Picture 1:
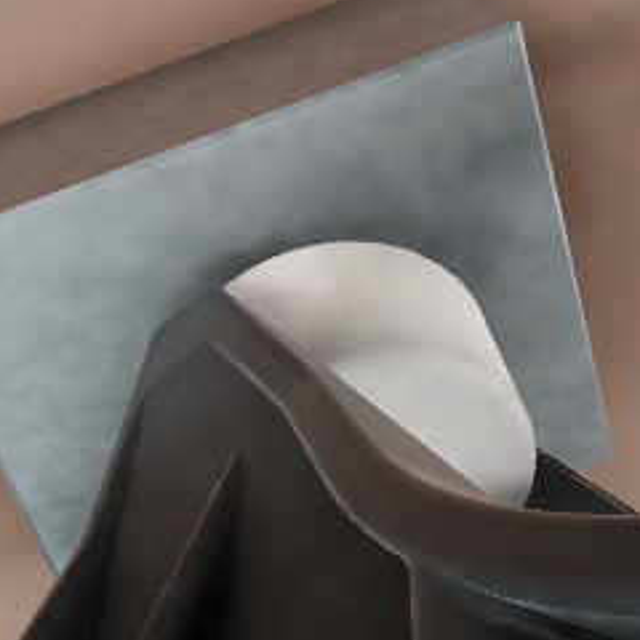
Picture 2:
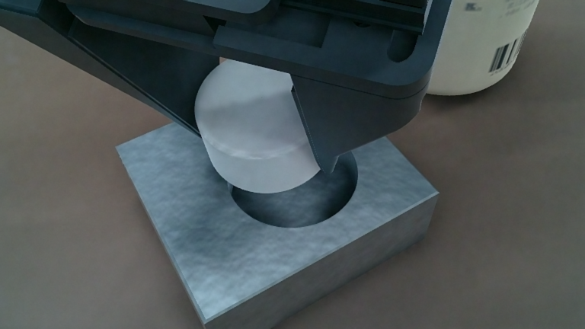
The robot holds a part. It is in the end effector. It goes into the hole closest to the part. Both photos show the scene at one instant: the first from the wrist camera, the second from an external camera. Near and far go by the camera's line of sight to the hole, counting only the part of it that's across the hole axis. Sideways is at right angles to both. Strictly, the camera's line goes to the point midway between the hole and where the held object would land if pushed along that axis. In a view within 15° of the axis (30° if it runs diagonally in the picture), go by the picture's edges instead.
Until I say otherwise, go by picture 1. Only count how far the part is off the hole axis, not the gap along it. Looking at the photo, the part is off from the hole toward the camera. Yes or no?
Yes
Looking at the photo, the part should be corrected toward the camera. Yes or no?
No
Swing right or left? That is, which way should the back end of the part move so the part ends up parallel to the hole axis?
Right
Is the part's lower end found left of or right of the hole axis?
Left
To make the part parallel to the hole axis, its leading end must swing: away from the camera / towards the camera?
Away
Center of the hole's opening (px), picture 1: (346, 386)
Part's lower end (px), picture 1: (331, 374)
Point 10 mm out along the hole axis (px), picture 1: (369, 432)
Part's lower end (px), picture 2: (270, 137)
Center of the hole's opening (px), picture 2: (292, 171)
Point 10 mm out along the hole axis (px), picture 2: (291, 151)
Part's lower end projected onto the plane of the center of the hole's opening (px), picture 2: (272, 155)
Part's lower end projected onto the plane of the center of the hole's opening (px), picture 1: (312, 337)
